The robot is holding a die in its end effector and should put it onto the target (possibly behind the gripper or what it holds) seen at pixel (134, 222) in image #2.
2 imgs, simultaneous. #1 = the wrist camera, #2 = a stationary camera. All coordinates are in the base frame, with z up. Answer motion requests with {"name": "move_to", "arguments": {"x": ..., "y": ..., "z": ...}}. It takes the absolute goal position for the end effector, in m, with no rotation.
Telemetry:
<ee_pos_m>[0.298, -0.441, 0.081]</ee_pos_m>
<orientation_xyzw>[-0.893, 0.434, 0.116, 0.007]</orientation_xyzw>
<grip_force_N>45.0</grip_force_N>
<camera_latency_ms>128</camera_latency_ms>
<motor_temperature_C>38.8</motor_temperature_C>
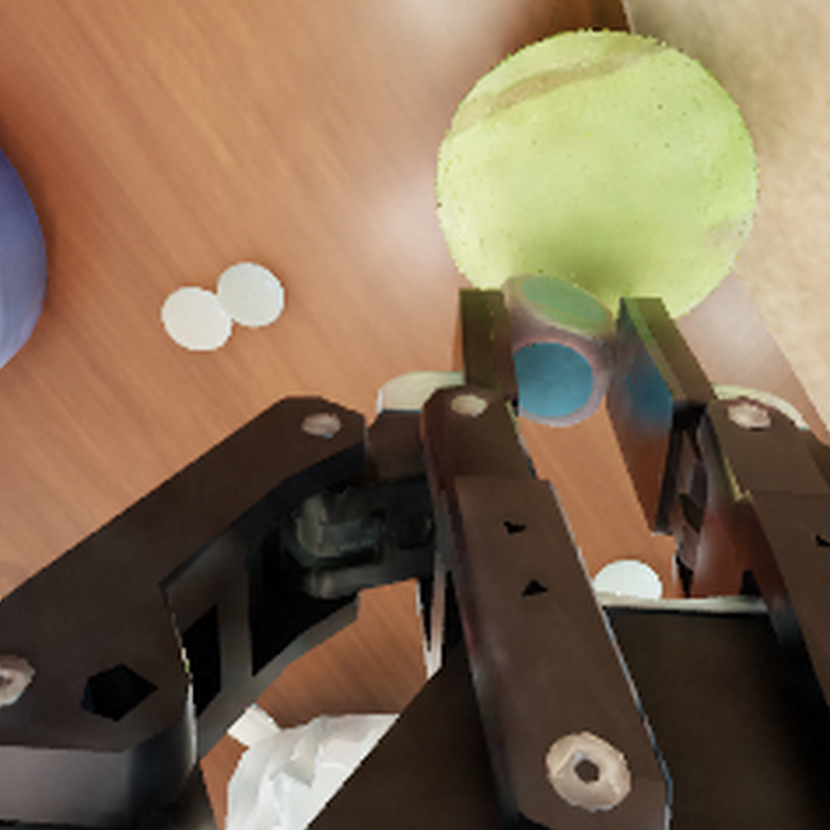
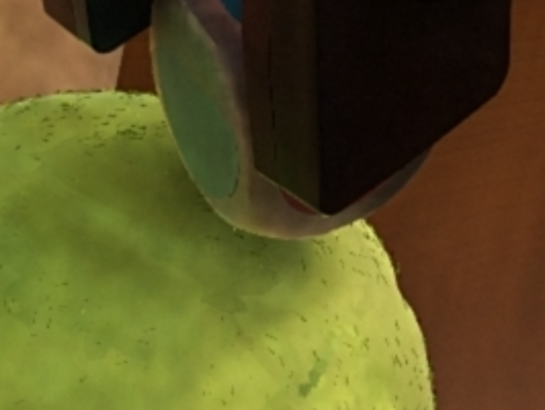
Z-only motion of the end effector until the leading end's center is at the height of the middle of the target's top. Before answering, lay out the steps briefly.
Now at [0.298, -0.441, 0.081]
Move by [0.000, 0.000, -0.006]
x: 0.298 + 0.000 = 0.298
y: -0.441 + 0.000 = -0.441
z: 0.081 - 0.006 = 0.075
Answer: {"name": "move_to", "arguments": {"x": 0.298, "y": -0.441, "z": 0.075}}
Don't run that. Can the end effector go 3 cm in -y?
{"name": "move_to", "arguments": {"x": 0.298, "y": -0.471, "z": 0.081}}
